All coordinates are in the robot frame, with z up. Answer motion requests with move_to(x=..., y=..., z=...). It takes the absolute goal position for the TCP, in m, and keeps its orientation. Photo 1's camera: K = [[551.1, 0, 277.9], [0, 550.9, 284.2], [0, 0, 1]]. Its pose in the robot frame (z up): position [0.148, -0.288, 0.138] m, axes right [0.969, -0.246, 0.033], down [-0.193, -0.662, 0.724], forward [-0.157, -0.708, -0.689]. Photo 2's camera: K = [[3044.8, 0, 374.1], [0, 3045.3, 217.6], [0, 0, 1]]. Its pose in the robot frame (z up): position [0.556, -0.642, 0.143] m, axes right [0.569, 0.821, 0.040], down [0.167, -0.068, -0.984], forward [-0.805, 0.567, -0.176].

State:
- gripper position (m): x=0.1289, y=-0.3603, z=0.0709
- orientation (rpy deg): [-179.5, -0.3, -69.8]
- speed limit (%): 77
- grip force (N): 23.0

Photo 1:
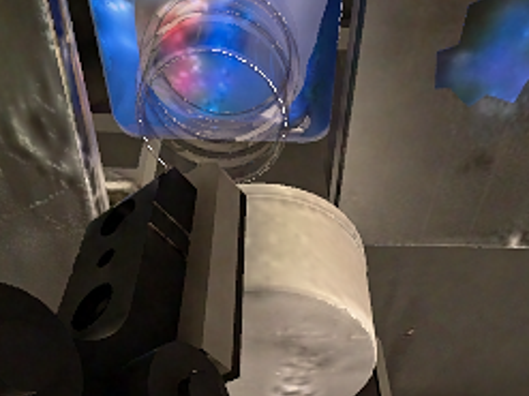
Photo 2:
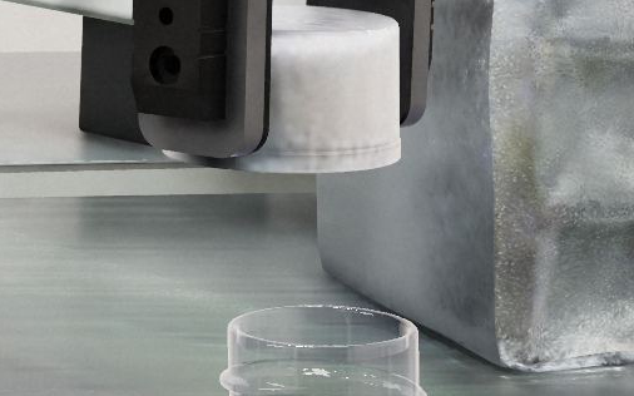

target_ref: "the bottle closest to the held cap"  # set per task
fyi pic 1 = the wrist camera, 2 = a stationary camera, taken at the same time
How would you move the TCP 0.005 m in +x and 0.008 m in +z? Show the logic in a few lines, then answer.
Now at x=0.1289, y=-0.3603, z=0.0709
Move by x=0.0050, y=0.0000, z=0.0080
x: 0.1289 + 0.0050 = 0.1339
y: -0.3603 + 0.0000 = -0.3603
z: 0.0709 + 0.0080 = 0.0789
So: move_to(x=0.1339, y=-0.3603, z=0.0789)
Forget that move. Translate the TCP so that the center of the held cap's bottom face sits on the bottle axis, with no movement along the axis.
move_to(x=0.1230, y=-0.3462, z=0.0709)
